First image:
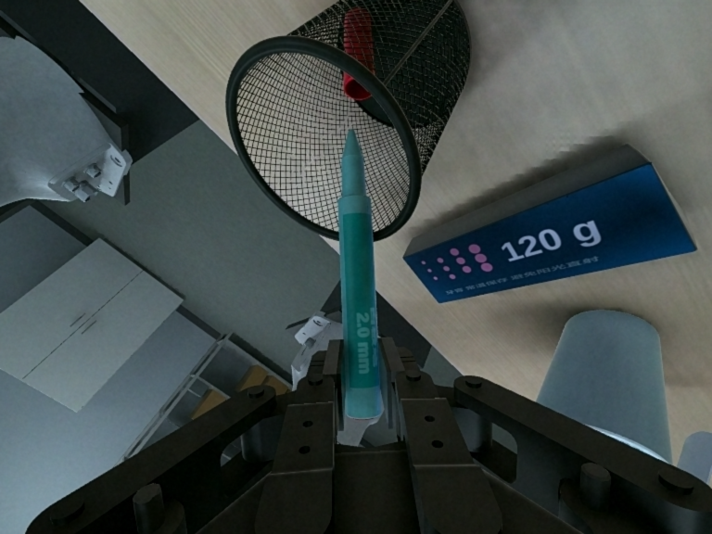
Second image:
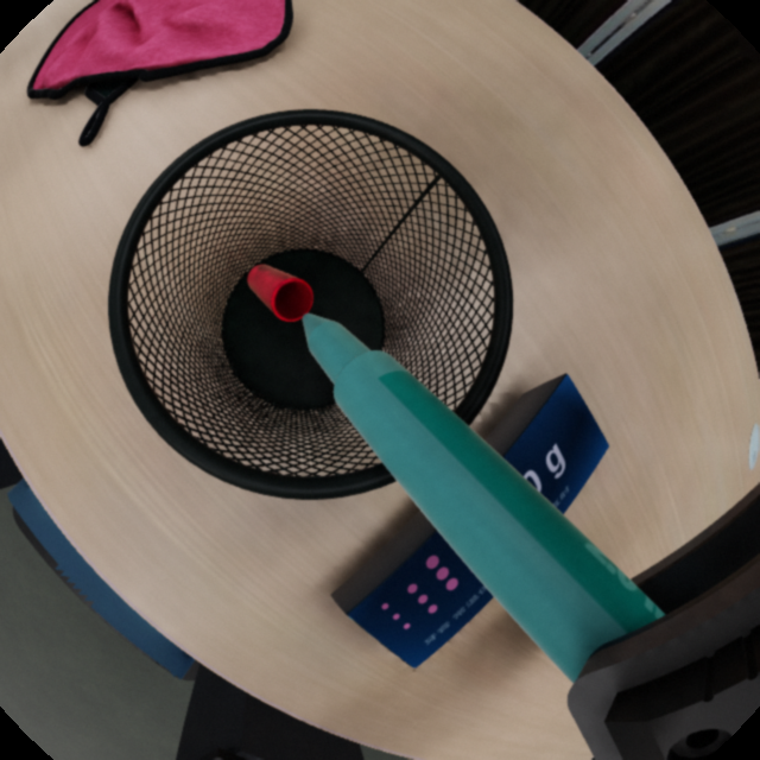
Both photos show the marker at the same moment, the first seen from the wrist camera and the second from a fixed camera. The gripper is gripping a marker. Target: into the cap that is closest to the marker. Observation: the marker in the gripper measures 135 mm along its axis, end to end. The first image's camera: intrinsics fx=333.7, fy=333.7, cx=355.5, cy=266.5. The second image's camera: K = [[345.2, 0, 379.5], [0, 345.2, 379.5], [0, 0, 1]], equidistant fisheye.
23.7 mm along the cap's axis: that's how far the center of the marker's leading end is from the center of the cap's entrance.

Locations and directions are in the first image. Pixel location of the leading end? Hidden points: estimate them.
(351, 130)
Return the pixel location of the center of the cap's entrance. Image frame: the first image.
(359, 88)
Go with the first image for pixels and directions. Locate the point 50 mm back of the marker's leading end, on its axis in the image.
(355, 230)
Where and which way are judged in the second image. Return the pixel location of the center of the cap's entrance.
(293, 300)
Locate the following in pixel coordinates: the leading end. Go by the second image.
(306, 317)
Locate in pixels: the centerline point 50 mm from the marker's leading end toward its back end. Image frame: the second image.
(403, 422)
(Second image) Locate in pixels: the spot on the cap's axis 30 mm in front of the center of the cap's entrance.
(329, 326)
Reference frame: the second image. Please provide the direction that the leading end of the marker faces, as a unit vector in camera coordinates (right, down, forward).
[-0.52, -0.53, 0.66]
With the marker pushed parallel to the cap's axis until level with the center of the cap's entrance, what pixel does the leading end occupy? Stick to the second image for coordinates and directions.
(281, 298)
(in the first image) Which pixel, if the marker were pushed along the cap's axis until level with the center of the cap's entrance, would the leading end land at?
(350, 89)
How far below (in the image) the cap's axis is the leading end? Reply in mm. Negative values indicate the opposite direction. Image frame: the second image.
-1.8
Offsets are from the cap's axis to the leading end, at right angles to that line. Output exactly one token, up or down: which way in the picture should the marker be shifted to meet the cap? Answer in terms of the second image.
down
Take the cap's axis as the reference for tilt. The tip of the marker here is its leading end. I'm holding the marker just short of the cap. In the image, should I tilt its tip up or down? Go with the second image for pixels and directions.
Down
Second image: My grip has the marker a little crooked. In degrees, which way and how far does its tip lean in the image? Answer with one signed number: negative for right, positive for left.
-2.0°
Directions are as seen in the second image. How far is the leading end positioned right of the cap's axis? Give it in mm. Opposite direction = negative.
-4.5
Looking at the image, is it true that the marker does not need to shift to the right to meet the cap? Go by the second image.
No
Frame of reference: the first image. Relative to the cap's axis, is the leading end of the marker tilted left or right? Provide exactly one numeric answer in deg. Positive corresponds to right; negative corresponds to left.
-0.9
